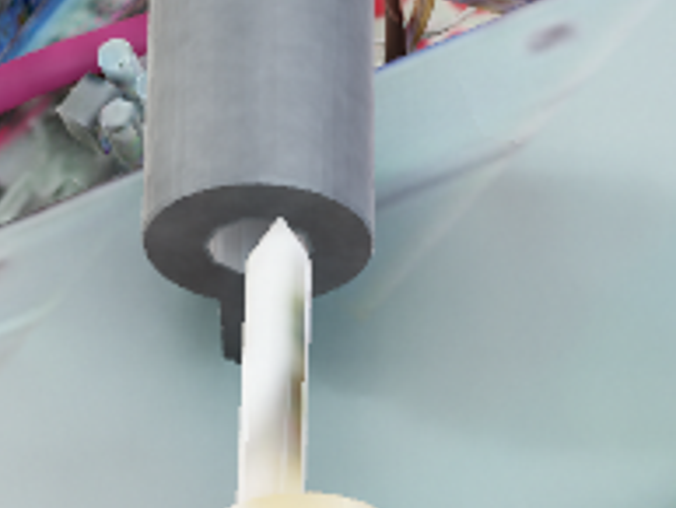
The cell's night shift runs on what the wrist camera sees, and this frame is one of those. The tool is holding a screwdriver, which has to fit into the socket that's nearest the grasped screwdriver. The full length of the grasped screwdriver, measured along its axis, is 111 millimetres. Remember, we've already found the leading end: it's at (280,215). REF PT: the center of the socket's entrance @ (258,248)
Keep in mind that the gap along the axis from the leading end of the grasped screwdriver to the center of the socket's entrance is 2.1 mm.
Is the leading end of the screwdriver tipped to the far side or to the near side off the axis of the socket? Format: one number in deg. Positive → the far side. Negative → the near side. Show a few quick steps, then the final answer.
If it were straight, the screwdriver would be seen about 59° from end-on
It's seen about 53° from end-on
Its rear end leans 59 - 53 = 6° to the near side, so its leading end points to the far side
So: 6
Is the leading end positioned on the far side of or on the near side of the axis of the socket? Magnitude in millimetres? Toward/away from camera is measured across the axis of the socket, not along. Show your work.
Leading end at (280,215), socket at (258,248)
Gap along the axis ≈ 2.1 mm
Pushed straight in, it lands at (280,194)
Its miss has a component of 54.0 px to the near side
Scale that way ≈ 5.86 px/mm
Offset = 54.0 / 5.86 = 9.2 mm
So: 9.2 mm to the near side
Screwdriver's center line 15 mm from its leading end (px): (276,362)
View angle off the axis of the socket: 60 degrees
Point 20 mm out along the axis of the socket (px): (255,443)
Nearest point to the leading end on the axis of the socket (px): (257,268)
